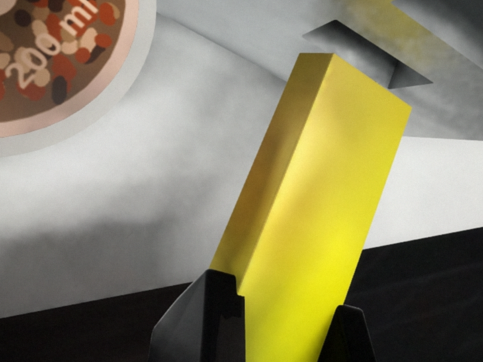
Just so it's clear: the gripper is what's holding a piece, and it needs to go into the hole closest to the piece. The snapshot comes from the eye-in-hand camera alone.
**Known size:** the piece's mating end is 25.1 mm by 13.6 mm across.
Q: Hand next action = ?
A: Turn the piece 9° counterclockwise, as seen from its back end. Then slide it straight in.

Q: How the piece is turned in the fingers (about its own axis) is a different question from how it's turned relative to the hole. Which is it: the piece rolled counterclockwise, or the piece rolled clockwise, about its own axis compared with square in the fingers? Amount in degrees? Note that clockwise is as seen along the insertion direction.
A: clockwise, 7°

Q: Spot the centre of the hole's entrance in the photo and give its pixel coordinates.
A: (366, 59)

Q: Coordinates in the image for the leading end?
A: (357, 77)

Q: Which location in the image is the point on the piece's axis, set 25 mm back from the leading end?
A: (313, 188)

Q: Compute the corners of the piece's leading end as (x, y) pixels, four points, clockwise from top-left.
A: (296, 50), (336, 47), (416, 104), (373, 100)

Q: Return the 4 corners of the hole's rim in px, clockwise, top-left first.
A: (297, 34), (336, 19), (436, 84), (388, 89)

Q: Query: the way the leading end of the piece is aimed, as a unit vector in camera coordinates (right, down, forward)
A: [0.38, -0.91, 0.18]

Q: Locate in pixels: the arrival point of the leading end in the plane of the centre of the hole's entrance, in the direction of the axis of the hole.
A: (364, 58)
